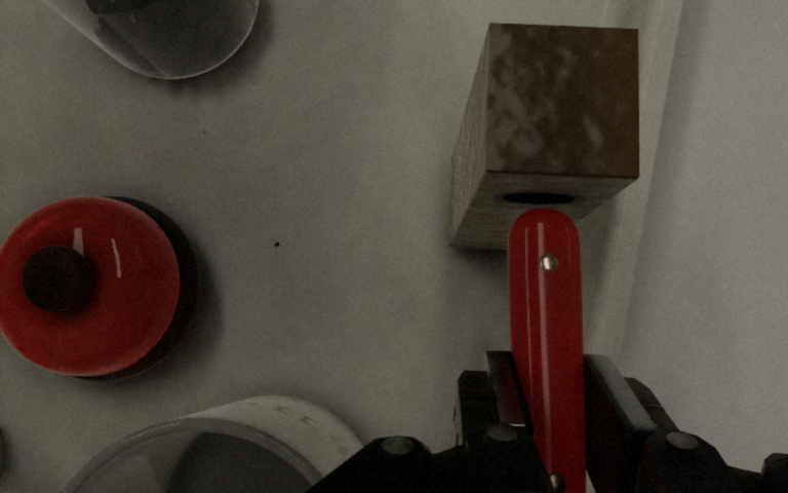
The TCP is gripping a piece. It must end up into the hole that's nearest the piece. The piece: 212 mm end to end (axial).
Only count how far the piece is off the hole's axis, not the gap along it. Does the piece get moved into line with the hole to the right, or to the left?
left

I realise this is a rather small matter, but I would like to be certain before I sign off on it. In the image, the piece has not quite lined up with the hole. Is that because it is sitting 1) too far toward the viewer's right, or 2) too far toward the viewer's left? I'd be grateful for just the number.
1

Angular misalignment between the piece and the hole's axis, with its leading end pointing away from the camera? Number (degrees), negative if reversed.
+9

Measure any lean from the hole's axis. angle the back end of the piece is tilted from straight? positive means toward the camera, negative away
+9°

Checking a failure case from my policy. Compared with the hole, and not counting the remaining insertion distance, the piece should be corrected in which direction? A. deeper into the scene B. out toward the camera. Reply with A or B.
A

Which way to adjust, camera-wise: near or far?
Far.

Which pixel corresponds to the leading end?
(542, 209)

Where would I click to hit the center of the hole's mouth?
(538, 198)

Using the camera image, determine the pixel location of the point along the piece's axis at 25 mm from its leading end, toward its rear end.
(545, 306)

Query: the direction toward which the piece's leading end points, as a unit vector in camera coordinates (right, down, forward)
[0.04, -0.95, 0.31]

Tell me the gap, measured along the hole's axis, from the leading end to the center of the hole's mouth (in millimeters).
5

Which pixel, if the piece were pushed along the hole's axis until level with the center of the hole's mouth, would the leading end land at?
(542, 191)
